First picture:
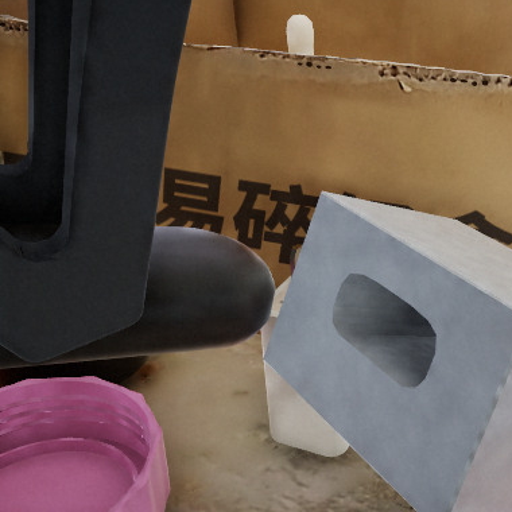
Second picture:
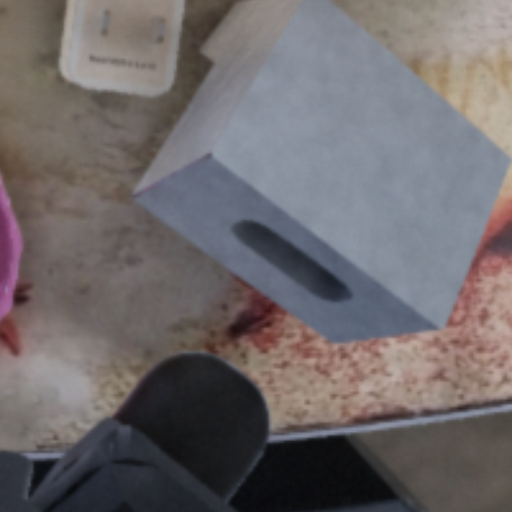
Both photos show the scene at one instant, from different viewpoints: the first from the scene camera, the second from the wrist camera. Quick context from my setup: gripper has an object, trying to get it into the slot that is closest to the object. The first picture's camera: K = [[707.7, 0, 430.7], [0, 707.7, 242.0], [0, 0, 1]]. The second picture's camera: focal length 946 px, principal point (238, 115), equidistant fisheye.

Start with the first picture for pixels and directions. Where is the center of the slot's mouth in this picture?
(381, 326)
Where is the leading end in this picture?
(260, 281)
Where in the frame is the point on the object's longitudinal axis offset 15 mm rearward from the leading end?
(173, 284)
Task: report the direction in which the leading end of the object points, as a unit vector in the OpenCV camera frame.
[0.78, 0.00, 0.63]
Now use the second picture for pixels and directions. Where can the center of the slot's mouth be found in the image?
(292, 262)
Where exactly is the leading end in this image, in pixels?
(237, 370)
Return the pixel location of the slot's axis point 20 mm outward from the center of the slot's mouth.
(252, 339)
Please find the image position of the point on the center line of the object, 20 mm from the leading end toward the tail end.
(178, 449)
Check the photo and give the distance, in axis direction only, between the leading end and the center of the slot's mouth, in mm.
29.6 mm
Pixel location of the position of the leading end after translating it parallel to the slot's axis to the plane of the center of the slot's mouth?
(299, 251)
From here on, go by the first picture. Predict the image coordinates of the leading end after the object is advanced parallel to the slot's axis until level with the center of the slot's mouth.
(384, 292)
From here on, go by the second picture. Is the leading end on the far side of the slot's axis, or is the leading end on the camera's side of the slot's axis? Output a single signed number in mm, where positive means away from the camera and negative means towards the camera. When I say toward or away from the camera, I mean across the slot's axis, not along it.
-7.0
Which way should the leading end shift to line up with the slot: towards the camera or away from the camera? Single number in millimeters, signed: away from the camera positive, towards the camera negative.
7.0
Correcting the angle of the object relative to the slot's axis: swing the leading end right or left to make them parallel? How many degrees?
left, 8 degrees
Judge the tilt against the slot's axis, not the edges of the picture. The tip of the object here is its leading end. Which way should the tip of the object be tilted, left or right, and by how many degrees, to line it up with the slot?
Left, 8 degrees
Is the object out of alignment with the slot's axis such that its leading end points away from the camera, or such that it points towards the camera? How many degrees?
towards, 6 degrees
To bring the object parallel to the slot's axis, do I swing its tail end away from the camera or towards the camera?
towards
